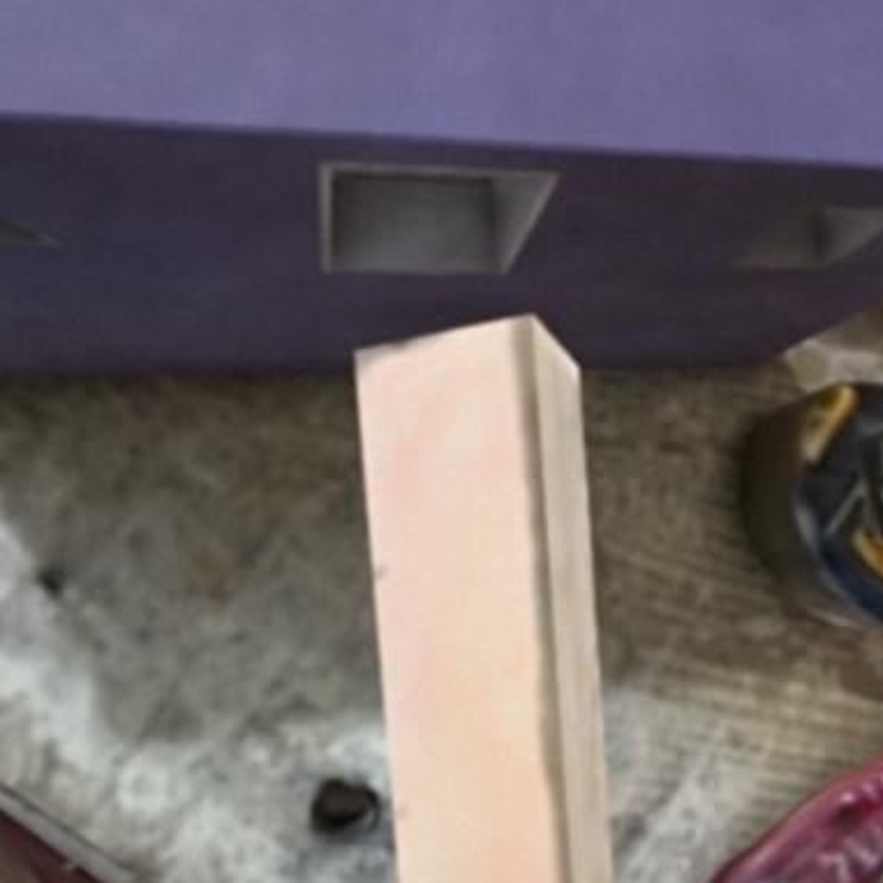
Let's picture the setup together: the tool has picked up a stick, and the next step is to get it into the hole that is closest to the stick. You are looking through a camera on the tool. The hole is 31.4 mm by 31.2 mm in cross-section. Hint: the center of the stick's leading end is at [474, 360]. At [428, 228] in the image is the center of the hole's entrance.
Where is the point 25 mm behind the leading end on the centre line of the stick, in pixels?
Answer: [487, 525]
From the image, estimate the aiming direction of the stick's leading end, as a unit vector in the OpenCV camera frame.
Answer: [-0.08, -1.00, -0.06]
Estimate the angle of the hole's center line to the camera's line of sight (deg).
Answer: 64
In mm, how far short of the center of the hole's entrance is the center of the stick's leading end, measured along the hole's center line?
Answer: 24.5 mm
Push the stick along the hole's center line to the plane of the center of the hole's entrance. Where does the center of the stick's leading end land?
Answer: [461, 192]
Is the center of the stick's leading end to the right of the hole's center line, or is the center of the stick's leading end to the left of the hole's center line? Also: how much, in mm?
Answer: 5.6 mm right
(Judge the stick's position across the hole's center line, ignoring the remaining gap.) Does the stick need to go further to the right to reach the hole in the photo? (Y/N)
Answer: N
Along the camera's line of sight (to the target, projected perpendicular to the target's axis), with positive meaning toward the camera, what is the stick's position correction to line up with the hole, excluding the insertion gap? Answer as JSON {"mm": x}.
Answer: {"mm": -10.0}
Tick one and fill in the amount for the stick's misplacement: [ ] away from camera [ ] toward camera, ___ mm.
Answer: Toward camera, 10.0 mm
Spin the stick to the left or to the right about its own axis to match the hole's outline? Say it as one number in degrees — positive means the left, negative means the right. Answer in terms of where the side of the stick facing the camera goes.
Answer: -32
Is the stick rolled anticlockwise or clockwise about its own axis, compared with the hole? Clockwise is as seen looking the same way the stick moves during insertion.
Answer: anticlockwise
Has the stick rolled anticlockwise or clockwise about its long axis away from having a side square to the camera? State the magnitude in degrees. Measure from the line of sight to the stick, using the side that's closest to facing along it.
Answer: 20° anticlockwise
